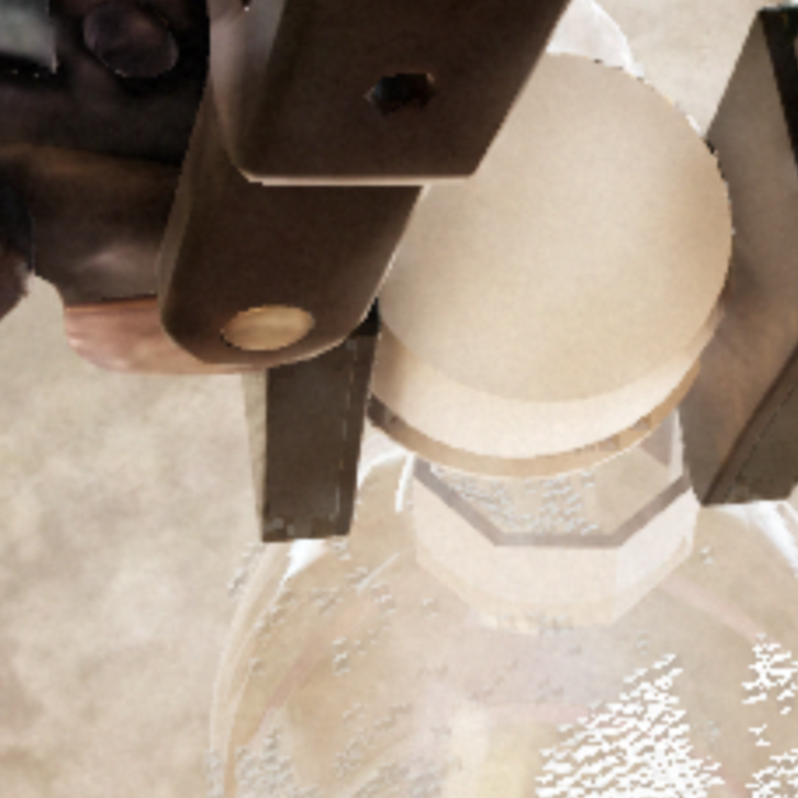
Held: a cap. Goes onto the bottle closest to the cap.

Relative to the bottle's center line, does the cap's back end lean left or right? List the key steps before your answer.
Bottom at [513, 290]
10 mm back along its center line: [525, 239]
If it were straight, that would be at [515, 198]
The difference has a component of 11.3 px right
At about 14.03 px/mm, that's 11.3 / 14.03 = 0.8 mm
Its back end leans asin(0.8 / 10) = 5° that way, so its bottom points left
Answer: right
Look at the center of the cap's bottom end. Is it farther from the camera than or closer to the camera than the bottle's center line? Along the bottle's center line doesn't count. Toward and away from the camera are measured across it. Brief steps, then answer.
Bottom at [513, 290], bottle at [556, 431]
Gap along the axis ≈ 18.7 mm
Pushed straight on, it lands at [510, 441]
Its miss has a component of 11.8 px closer to the camera
Scale that way ≈ 9.71 px/mm
Offset = 11.8 / 9.71 = 1.2 mm
Answer: closer
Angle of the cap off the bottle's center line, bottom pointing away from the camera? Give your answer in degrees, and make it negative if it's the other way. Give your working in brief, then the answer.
Bottom at [513, 290]
10 mm back along its center line: [525, 239]
If it were straight, that would be at [515, 198]
The difference has a component of 34.7 px closer to the camera
At about 10.27 px/mm, that's 34.7 / 10.27 = 3.4 mm
Its back end leans asin(3.4 / 10) = 20° that way, so its bottom points farther from the camera
Answer: 20
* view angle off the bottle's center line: 38°
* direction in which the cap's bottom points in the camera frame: [-0.06, 0.34, 0.94]
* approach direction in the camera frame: [0.01, 0.64, 0.77]
